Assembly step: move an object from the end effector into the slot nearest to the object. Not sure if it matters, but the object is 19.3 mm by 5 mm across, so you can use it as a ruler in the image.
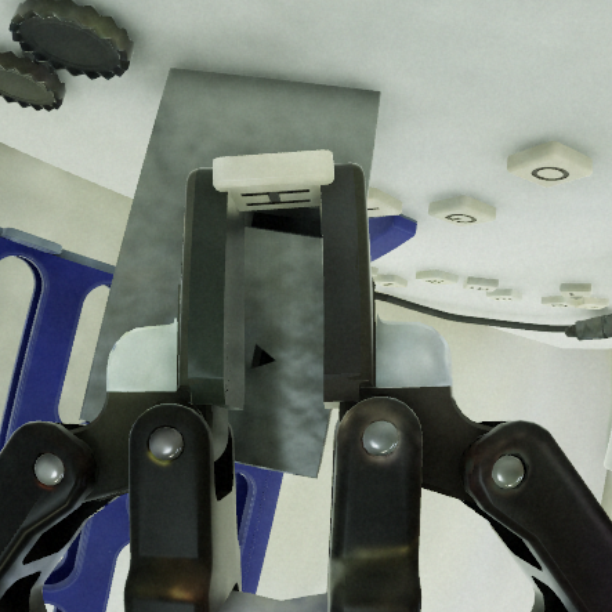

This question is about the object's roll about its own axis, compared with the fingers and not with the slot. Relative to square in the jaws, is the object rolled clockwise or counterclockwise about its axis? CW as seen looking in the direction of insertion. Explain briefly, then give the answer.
Across its leading end, its midline runs from (228, 200) to (331, 193)
Square in the fingers, that would run from (228, 198) to (331, 195)
So it's rolled about 2° counterclockwise
Answer: Counterclockwise
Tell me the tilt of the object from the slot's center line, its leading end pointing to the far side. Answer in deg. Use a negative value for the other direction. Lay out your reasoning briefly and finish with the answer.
Leading end at (279, 197)
10 mm back along its center line: (276, 183)
If it were straight, that would be at (273, 179)
The difference has a component of 3.9 px to the near side
At about 5.53 px/mm, that's 3.9 / 5.53 = 0.7 mm
Its rear end leans asin(0.7 / 10) = 4° that way, so its leading end points to the far side
Answer: 4
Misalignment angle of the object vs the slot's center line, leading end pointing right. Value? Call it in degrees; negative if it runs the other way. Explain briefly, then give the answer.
Leading end at (279, 197)
10 mm back along its center line: (276, 183)
If it were straight, that would be at (273, 179)
The difference has a component of 1.3 px right
At about 5.88 px/mm, that's 1.3 / 5.88 = 0.2 mm
Its rear end leans asin(0.2 / 10) = 1° that way, so its leading end points left
Answer: -1
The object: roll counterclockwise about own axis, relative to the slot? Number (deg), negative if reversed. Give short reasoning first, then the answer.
Across its leading end, its midline runs from (228, 200) to (331, 193)
Matched to the slot, that would run from (229, 188) to (330, 205)
So it's rolled about 13° counterclockwise
Answer: 13
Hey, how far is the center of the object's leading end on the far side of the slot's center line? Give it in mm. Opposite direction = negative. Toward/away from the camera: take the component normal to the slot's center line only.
-3.2
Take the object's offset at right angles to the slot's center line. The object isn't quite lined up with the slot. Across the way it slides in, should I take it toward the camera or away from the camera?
away
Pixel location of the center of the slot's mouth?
(288, 218)
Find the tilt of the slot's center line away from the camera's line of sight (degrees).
16 degrees
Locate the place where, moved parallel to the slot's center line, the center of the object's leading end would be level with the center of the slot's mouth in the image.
(291, 231)
